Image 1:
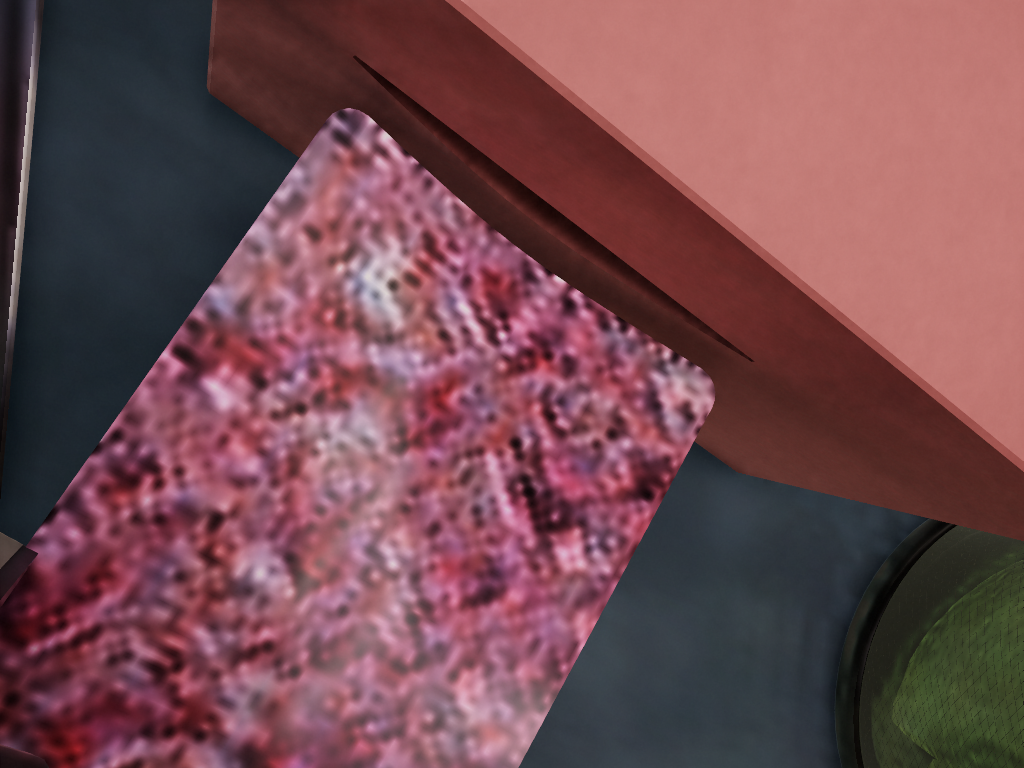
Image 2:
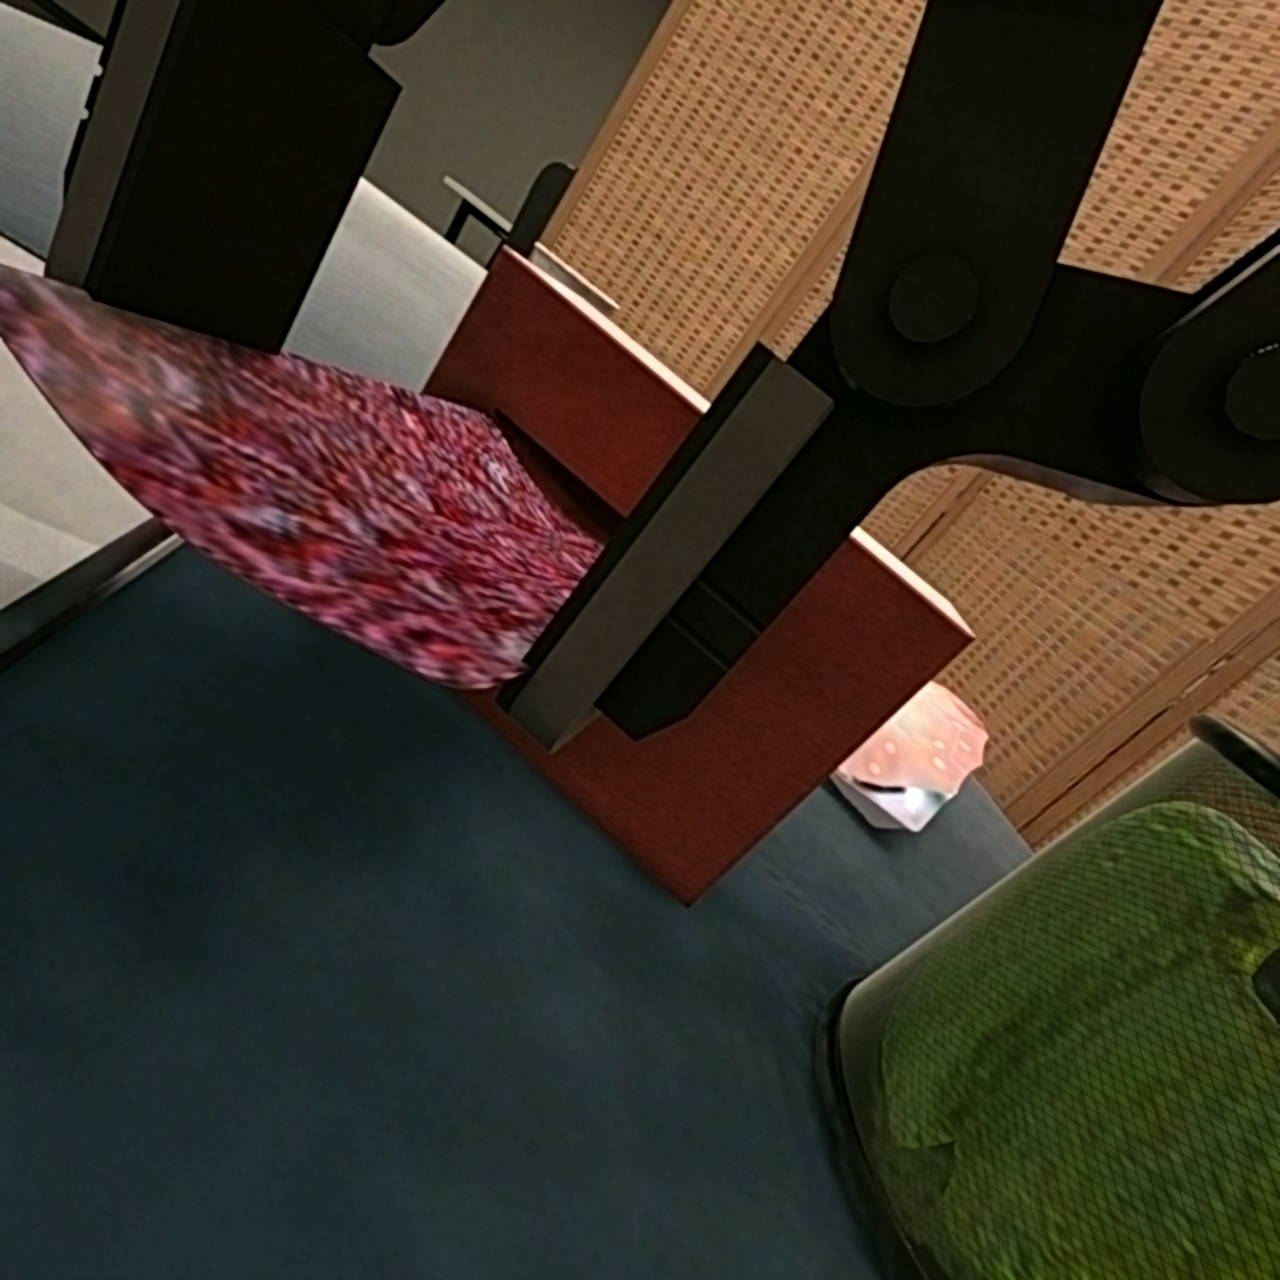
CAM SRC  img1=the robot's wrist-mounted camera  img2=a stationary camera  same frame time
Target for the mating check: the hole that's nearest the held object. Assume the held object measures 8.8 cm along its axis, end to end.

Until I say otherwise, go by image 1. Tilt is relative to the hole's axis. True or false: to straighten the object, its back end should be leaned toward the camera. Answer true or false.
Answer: false
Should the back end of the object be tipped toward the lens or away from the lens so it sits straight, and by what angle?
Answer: Away from the lens, 4°
